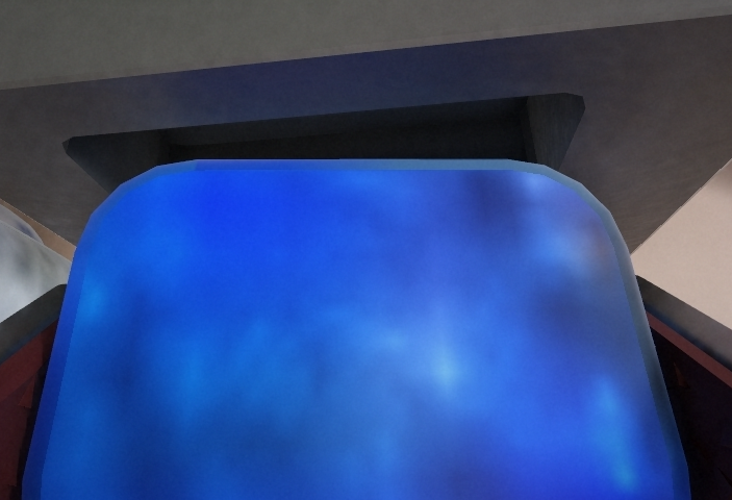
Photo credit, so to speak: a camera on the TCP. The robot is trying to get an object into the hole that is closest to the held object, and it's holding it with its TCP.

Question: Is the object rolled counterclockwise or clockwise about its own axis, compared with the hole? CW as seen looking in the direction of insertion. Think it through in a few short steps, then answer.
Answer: Across its leading end, its midline runs from [175, 202] to [521, 200]
Matched to the hole, that would run from [183, 213] to [528, 188]
So it's rolled about 8° clockwise
Final answer: Clockwise

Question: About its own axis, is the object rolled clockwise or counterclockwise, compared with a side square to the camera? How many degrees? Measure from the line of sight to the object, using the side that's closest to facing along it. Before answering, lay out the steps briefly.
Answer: Across its leading end, its midline runs from [175, 202] to [521, 200]
Square to the camera, that would run from [177, 205] to [523, 197]
So it's rolled about 2° clockwise
Final answer: Clockwise, 2°

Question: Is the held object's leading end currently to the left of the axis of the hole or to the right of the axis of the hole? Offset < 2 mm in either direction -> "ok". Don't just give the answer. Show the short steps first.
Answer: Leading end at [349, 201], hole at [325, 180]
Gap along the axis ≈ 3.3 mm
Pushed straight in, it lands at [349, 181]
Its miss has a component of 23.5 px right
Scale that way ≈ 6.69 px/mm
Offset = 23.5 / 6.69 = 3.5 mm
Final answer: Right

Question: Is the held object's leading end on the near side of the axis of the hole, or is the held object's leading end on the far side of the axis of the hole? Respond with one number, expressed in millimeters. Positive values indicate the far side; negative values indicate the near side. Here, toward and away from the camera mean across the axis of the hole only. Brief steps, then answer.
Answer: Leading end at [349, 201], hole at [325, 180]
Gap along the axis ≈ 3.3 mm
Pushed straight in, it lands at [349, 181]
Its miss has a component of 1.1 px to the far side
Scale that way ≈ 3.47 px/mm
Offset = 1.1 / 3.47 = 0.3 mm
Final answer: 0.3

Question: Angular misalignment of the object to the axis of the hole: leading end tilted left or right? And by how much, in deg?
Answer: 0°

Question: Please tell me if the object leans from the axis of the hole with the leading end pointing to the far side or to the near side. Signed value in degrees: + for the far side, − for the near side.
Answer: -1
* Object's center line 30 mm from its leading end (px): [354, 416]
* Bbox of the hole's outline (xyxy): [45, 89, 602, 237]
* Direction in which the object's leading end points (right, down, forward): [-0.01, -0.93, 0.38]
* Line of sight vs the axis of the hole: 59°
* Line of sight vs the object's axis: 62°
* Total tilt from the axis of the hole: 1°
